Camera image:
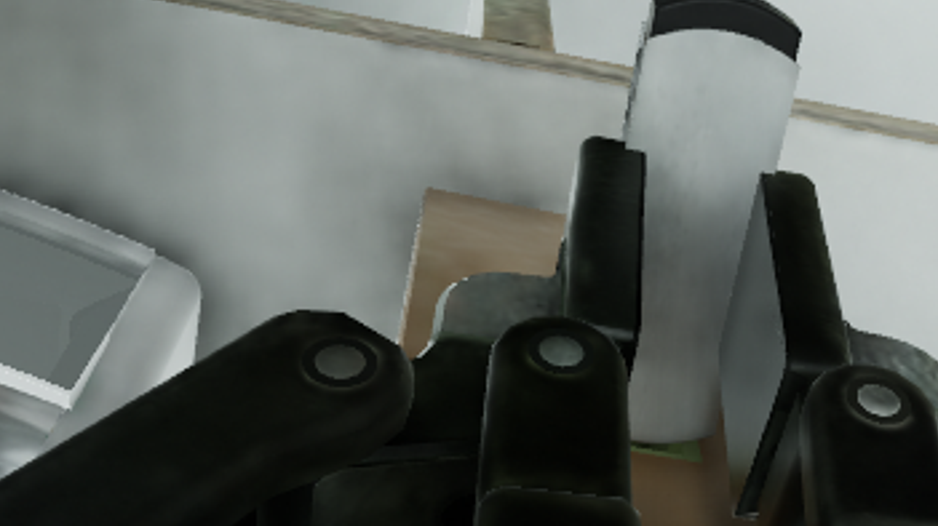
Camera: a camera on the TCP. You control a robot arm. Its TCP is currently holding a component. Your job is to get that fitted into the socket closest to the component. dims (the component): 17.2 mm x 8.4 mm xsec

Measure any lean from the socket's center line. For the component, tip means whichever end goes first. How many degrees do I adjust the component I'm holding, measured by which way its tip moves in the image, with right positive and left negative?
-3°
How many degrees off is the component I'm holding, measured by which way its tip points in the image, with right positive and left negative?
3°
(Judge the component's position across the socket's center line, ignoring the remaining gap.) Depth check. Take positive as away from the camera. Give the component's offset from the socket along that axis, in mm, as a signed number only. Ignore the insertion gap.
-2.1
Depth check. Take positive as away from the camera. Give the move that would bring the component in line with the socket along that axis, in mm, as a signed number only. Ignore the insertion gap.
+2.1
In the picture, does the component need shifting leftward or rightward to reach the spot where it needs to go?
It needs shifting leftward.
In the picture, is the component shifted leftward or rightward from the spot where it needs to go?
It's shifted rightward.
